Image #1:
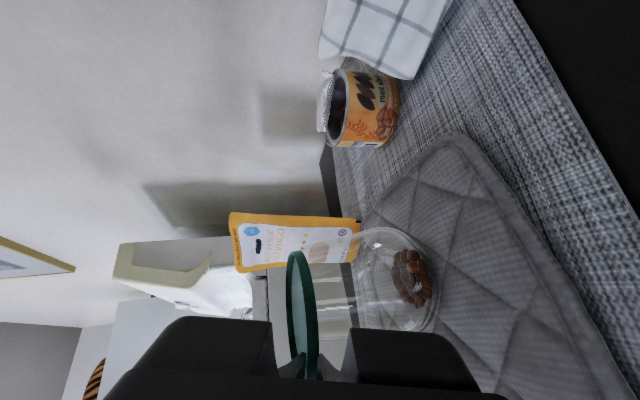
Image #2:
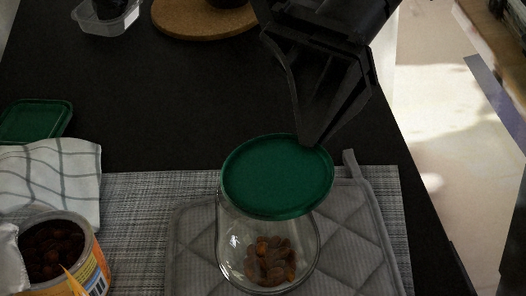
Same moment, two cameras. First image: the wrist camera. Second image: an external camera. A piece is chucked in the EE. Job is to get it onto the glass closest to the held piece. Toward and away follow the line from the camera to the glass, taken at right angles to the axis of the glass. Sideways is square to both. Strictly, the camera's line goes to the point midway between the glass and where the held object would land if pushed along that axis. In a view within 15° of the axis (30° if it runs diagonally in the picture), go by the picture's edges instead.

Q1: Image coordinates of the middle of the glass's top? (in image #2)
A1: (258, 187)

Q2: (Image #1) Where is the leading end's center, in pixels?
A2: (302, 312)

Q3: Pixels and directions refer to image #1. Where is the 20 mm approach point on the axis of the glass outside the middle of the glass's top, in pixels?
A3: (278, 294)

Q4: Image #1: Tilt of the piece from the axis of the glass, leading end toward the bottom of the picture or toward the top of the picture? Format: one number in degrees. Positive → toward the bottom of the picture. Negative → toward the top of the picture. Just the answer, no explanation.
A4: +1

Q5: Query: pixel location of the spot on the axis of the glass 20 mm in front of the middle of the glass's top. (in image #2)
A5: (256, 169)

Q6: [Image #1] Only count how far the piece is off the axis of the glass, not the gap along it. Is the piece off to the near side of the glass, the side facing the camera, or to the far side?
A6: near

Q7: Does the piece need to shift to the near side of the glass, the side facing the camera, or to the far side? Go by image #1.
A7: far

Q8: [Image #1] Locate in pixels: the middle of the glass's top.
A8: (304, 290)

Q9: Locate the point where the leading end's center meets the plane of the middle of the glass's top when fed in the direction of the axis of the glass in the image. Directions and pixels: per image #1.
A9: (307, 311)

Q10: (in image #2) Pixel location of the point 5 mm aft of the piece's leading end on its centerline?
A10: (276, 172)

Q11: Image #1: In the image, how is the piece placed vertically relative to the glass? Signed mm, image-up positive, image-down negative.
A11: -14.7 mm

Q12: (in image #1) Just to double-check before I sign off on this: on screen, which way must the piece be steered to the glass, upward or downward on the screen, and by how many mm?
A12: Upward, 14.7 mm

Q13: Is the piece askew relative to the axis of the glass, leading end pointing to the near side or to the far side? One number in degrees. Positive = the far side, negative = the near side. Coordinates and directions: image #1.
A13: +1

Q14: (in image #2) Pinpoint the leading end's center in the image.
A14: (276, 177)

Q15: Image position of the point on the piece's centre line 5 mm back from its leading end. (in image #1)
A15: (295, 313)

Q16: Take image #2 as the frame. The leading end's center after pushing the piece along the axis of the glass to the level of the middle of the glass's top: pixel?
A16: (277, 180)

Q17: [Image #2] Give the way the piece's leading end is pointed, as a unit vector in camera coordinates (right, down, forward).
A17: [0.11, 0.73, 0.67]

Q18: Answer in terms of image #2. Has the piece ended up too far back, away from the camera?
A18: Yes

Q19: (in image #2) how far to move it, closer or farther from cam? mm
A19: closer, 5.0 mm

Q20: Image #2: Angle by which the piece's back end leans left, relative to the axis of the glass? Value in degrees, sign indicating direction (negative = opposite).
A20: +1
